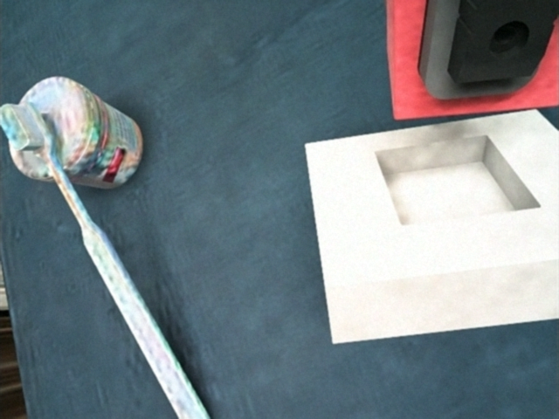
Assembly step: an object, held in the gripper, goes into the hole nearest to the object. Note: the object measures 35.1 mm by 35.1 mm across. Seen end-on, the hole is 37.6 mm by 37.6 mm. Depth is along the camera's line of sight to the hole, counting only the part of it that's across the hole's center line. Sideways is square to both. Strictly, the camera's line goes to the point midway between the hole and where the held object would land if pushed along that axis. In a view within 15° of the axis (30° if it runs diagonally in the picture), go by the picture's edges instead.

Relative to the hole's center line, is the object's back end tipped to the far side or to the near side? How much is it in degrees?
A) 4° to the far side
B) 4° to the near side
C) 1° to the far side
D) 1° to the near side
B
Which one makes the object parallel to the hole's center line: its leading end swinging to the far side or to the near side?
Near side
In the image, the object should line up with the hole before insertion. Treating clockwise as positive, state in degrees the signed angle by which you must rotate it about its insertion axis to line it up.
-10°
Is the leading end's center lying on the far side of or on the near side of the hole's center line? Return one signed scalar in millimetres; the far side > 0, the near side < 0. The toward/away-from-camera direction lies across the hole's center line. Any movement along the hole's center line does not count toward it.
-0.3
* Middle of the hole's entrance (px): (448, 176)
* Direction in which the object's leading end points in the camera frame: [0.19, 0.70, 0.69]
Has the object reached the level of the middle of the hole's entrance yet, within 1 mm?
No
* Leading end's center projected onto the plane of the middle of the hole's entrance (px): (448, 176)
